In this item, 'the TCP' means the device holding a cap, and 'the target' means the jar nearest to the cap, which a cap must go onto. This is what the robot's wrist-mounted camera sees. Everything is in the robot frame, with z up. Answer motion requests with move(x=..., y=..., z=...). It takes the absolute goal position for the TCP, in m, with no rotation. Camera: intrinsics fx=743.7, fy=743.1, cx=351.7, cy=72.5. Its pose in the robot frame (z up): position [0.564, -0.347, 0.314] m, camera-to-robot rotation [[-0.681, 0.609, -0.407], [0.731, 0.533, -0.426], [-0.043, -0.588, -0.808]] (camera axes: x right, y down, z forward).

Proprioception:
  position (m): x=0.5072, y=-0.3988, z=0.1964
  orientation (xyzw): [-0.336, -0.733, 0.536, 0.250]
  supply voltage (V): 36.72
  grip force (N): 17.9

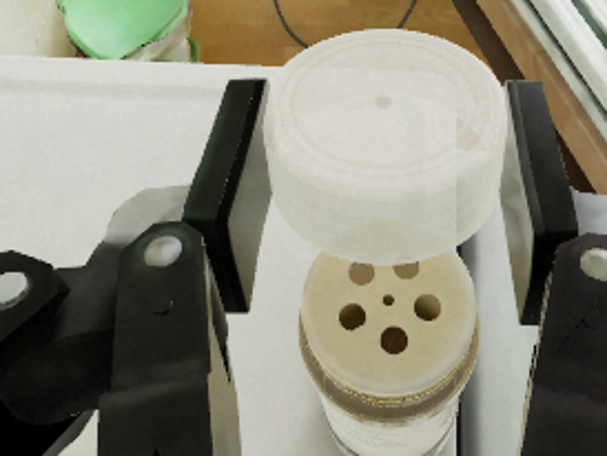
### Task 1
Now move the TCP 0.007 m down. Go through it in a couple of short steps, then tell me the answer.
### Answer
Now at x=0.5072, y=-0.3988, z=0.1964
Move by x=0.0000, y=0.0000, z=-0.0070
x: 0.5072 + 0.0000 = 0.5072
y: -0.3988 + 0.0000 = -0.3988
z: 0.1964 - 0.0070 = 0.1894
Answer: move(x=0.5072, y=-0.3988, z=0.1894)
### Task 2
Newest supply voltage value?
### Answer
36.72 V
